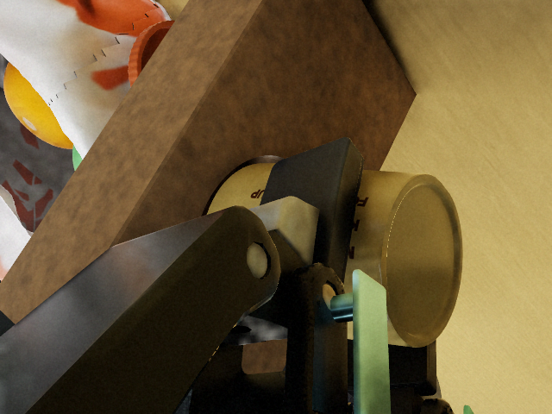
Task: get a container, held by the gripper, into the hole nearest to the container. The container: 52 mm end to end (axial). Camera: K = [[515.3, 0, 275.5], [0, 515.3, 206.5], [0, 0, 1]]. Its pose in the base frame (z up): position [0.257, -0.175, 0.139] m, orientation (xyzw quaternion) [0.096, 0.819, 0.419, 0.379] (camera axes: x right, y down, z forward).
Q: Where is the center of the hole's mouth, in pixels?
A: [262, 241]
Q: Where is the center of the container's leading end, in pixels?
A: [263, 244]
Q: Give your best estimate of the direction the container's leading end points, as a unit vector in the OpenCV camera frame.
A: [-0.71, 0.01, 0.70]
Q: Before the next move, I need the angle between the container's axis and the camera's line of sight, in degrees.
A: 44.3
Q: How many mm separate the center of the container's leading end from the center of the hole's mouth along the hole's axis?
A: 6.6 mm
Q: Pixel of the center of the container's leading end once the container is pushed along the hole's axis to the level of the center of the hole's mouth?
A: [247, 239]
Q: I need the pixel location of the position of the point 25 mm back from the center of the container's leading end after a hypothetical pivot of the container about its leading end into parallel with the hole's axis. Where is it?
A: [329, 265]
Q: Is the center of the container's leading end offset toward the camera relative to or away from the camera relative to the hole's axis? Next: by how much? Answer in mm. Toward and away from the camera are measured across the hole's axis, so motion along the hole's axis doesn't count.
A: 6.0 mm toward
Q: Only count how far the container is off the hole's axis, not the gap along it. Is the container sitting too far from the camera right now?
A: No
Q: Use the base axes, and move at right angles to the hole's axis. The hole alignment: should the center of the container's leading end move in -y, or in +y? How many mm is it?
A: 5.1 mm +y
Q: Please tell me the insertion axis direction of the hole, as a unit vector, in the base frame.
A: [1.00, 0.00, 0.00]
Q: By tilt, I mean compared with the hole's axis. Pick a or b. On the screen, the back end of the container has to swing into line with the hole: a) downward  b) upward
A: a
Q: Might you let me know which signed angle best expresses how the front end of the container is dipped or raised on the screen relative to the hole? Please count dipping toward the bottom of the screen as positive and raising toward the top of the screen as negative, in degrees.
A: +9.6°
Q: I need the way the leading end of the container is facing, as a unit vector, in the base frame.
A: [0.99, 0.09, 0.14]
